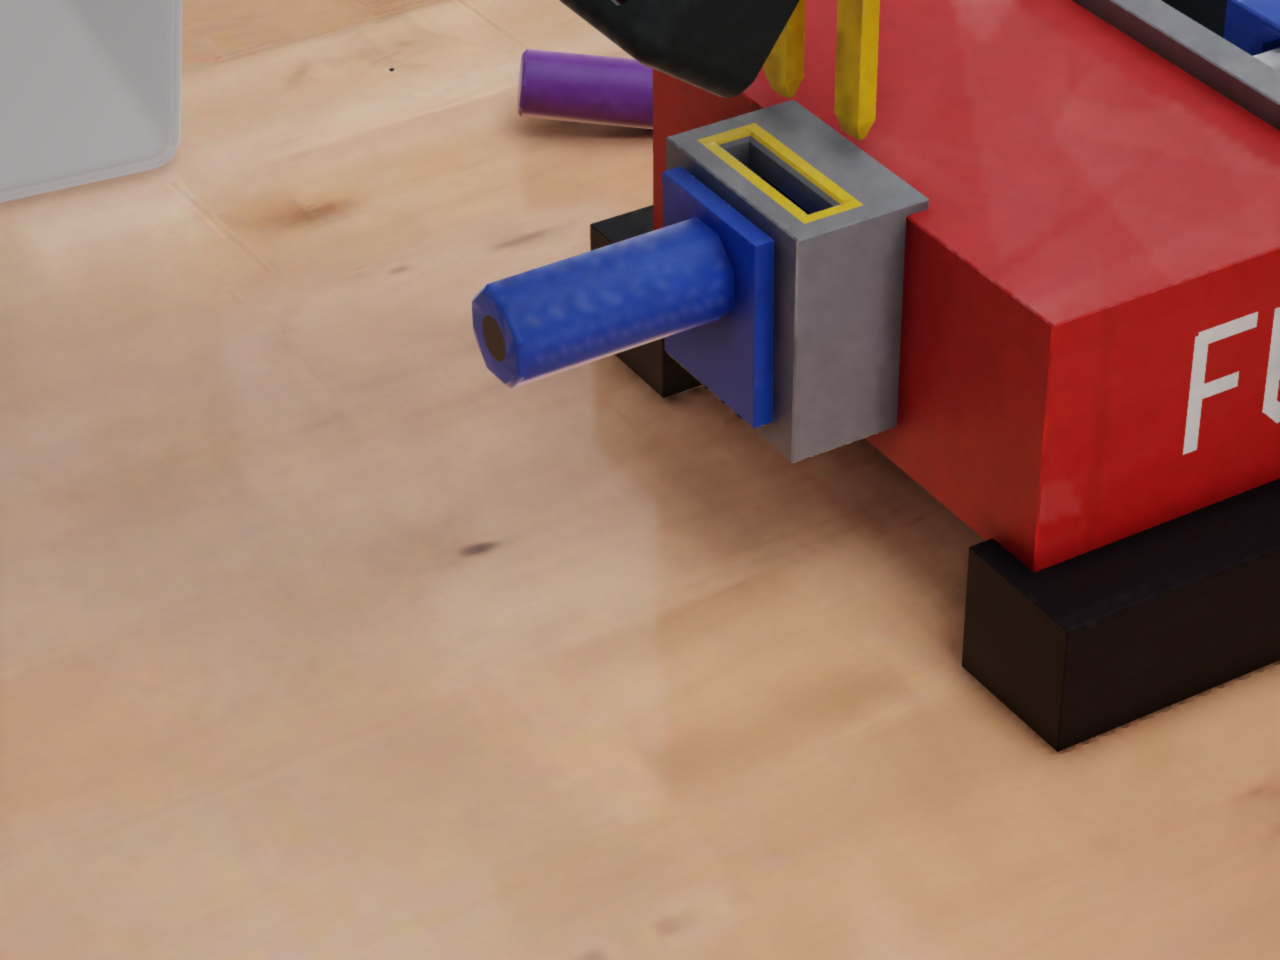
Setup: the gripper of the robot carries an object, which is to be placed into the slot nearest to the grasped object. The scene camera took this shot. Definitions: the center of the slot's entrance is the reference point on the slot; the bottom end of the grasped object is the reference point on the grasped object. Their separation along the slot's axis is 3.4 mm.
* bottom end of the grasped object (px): (818, 114)
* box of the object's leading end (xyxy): [768, 85, 869, 143]
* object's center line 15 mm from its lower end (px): (820, 37)
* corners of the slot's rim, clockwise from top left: (718, 142), (750, 133), (841, 202), (808, 212)
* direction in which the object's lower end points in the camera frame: [0.01, 0.82, 0.57]
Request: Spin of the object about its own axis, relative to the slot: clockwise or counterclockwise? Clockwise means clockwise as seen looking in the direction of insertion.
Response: counterclockwise
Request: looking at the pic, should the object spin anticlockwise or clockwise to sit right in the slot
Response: clockwise
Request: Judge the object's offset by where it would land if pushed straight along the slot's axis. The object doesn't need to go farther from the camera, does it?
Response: No, it doesn't.
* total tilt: 0.3°
